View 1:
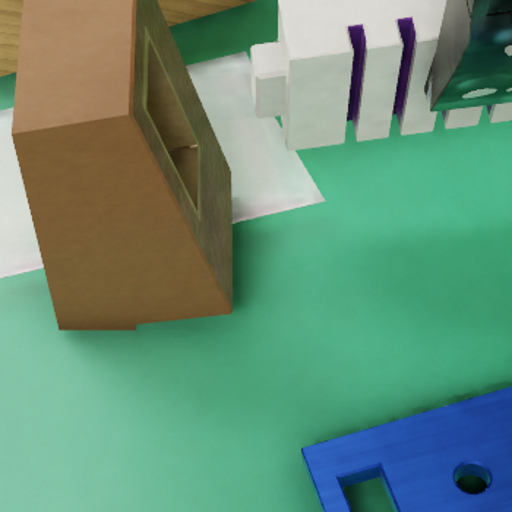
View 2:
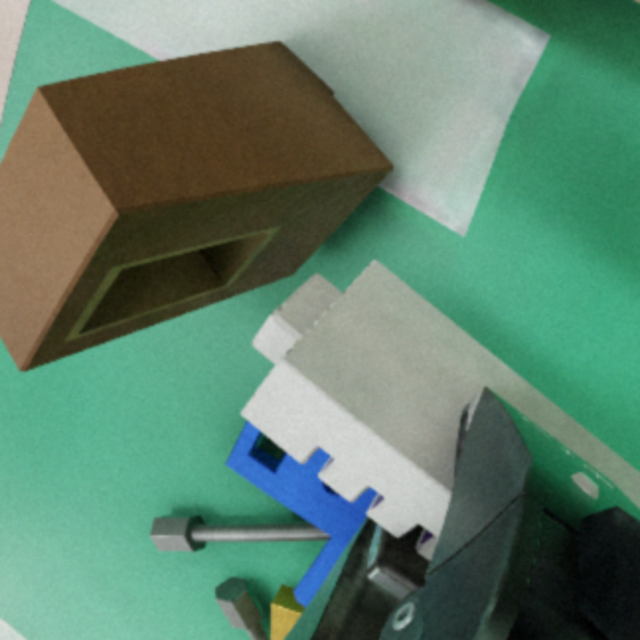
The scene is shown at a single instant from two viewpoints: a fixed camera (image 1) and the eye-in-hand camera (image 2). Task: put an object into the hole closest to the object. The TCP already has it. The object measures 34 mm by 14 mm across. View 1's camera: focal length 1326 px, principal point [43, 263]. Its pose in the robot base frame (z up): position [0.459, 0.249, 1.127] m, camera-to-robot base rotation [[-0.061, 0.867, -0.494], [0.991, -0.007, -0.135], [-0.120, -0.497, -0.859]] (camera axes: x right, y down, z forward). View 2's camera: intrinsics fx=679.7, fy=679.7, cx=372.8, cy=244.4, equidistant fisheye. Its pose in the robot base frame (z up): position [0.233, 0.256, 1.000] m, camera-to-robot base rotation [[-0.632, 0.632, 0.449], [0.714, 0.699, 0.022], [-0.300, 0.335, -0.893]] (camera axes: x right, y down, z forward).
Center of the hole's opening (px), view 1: [174, 128]
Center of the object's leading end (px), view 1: [253, 82]
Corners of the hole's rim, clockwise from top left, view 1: [148, 37], [197, 145], [197, 211], [146, 108]
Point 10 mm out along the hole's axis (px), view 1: [224, 120]
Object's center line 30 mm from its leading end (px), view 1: [406, 60]
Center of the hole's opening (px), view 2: [181, 278]
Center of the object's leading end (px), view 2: [284, 306]
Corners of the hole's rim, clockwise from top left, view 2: [121, 269], [272, 230], [224, 285], [78, 334]
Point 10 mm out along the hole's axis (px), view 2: [215, 326]
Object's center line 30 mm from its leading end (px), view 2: [433, 426]
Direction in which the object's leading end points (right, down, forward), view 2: [-0.78, -0.63, 0.06]
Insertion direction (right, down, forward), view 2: [-0.63, -0.76, 0.19]
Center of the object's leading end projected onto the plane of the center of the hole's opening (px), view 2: [228, 233]
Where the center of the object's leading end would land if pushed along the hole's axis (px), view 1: [179, 95]
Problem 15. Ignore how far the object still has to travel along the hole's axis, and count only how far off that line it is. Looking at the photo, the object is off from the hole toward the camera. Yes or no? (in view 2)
Yes
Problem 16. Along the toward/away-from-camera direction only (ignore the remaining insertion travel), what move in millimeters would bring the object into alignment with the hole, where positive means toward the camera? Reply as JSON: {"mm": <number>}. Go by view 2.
{"mm": -3.9}
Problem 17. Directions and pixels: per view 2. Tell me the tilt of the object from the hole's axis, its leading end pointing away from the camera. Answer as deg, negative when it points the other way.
-4
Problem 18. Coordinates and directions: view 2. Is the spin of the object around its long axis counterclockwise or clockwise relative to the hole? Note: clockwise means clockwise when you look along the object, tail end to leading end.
Counterclockwise
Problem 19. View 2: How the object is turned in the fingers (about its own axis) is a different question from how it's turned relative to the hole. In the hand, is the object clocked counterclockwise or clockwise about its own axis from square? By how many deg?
Counterclockwise, 8 deg
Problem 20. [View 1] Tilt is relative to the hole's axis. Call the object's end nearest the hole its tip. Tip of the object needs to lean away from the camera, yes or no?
Yes
